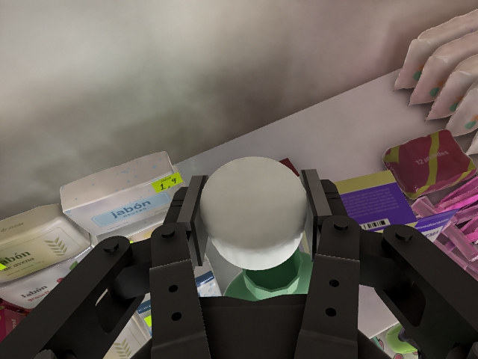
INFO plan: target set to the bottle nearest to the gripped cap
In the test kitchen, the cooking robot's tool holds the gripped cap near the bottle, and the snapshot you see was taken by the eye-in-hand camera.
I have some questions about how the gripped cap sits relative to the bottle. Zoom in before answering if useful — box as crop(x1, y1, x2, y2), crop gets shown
crop(170, 150, 340, 320)
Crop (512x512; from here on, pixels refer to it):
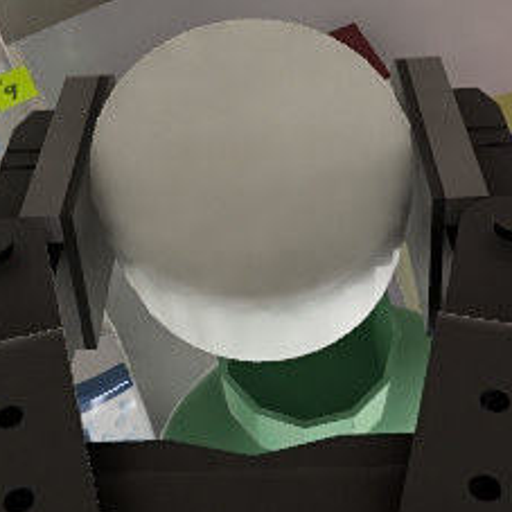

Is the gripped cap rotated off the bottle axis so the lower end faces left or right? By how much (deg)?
0 degrees

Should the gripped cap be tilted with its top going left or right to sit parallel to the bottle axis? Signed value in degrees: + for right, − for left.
0

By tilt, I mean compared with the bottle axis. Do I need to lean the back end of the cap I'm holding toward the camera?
No.
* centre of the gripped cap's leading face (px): [259, 228]
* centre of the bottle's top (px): [305, 332]
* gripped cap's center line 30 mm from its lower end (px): [252, 161]
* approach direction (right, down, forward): [0.08, 0.52, 0.85]
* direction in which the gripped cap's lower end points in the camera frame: [0.08, 0.41, 0.91]
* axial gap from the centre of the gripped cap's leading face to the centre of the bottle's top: 52 mm
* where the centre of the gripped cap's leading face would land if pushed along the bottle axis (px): [269, 334]
